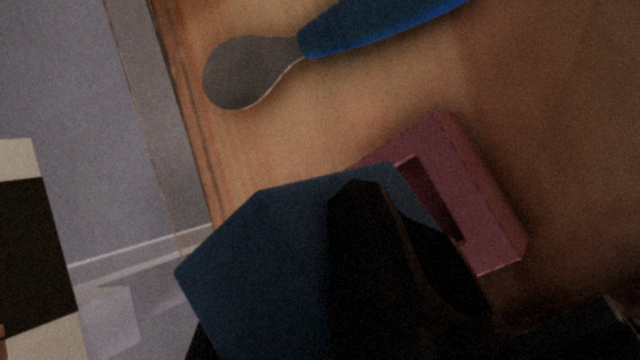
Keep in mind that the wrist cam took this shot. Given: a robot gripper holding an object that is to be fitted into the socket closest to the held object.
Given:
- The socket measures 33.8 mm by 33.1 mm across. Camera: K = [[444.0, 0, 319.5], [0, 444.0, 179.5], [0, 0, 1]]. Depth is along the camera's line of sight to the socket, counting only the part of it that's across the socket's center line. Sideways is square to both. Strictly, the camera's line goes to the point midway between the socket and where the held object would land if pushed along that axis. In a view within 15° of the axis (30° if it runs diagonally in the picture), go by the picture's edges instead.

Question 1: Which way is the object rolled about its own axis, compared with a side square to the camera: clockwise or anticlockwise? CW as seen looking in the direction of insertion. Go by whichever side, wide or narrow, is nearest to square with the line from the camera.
anticlockwise
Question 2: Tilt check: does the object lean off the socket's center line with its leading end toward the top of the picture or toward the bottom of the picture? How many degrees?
down, 1.0°
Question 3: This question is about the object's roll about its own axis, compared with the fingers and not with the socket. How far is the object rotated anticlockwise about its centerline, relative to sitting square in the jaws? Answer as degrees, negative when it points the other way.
-0.4
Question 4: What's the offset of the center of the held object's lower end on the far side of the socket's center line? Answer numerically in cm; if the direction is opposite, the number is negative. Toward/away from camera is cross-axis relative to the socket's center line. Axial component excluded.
-0.5
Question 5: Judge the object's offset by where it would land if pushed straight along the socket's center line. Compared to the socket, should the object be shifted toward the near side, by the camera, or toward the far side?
Toward the far side, 5 mm.
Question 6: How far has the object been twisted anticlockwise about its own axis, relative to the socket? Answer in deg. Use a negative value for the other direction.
7.1
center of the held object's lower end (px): (383, 229)
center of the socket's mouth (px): (399, 218)
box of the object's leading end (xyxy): [321, 158, 456, 297]
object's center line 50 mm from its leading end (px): (284, 286)
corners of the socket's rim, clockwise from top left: (339, 197), (414, 152), (468, 243), (385, 280)
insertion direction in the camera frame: [0.50, -0.14, 0.85]
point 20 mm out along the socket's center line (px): (376, 232)
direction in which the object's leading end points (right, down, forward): [0.51, -0.12, 0.85]
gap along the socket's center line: 2.4 cm
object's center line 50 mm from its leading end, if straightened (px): (286, 290)
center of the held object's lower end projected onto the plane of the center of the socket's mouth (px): (411, 212)
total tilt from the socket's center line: 1.0°
